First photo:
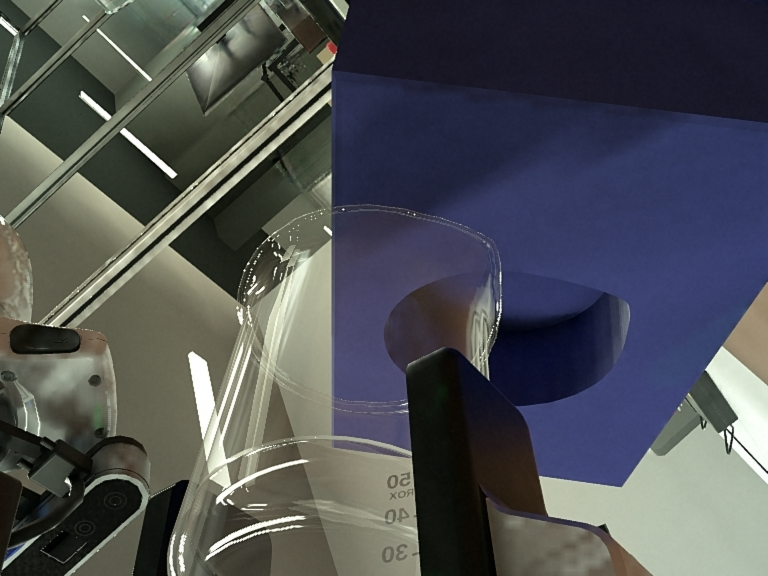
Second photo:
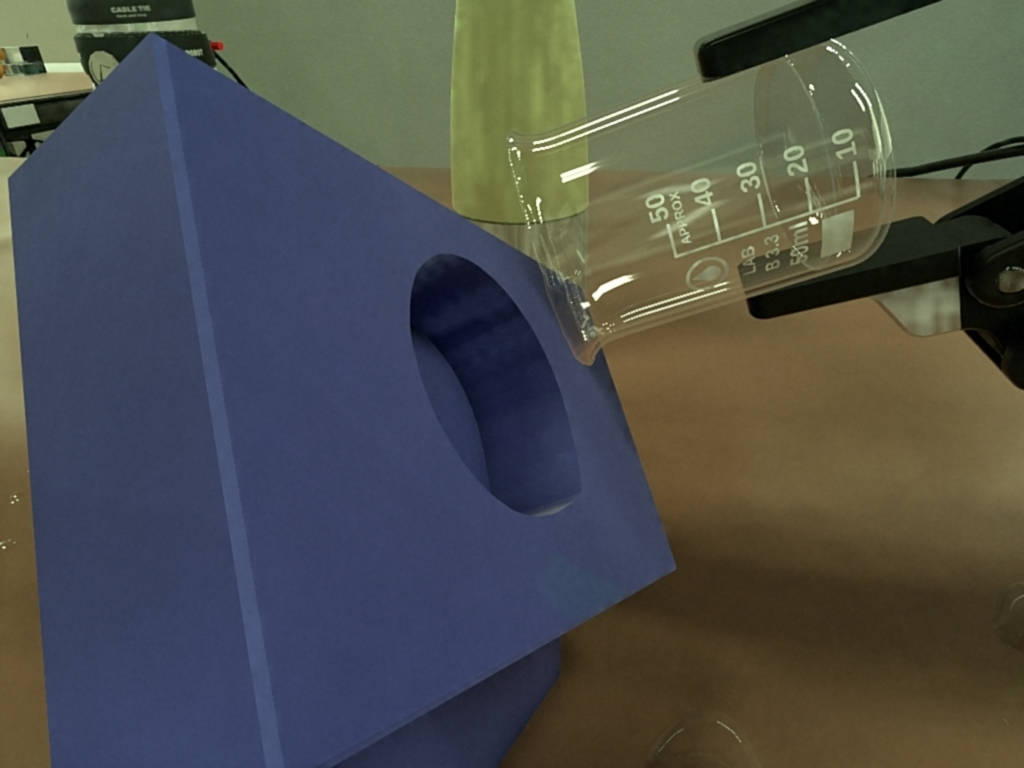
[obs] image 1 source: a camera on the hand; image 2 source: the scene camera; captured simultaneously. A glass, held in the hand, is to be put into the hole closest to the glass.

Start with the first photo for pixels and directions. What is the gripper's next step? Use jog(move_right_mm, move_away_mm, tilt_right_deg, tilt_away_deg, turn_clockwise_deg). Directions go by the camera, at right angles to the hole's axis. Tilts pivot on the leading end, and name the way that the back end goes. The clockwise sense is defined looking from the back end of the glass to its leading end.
jog(26.4, 19.1, -4, 15, 0)
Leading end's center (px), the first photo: (377, 311)
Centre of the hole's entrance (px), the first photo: (508, 344)
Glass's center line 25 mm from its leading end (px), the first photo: (366, 406)
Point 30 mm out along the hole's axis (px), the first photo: (505, 476)
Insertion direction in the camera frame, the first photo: [0.12, -0.78, 0.62]
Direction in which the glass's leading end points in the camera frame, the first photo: [0.06, -0.59, 0.80]
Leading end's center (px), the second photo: (547, 260)
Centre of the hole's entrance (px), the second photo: (508, 390)
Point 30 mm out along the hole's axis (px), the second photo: (664, 321)
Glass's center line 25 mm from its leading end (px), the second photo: (665, 220)
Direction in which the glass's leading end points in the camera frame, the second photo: [-0.94, 0.28, 0.19]
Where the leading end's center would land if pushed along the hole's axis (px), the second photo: (513, 278)
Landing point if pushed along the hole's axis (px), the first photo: (382, 275)
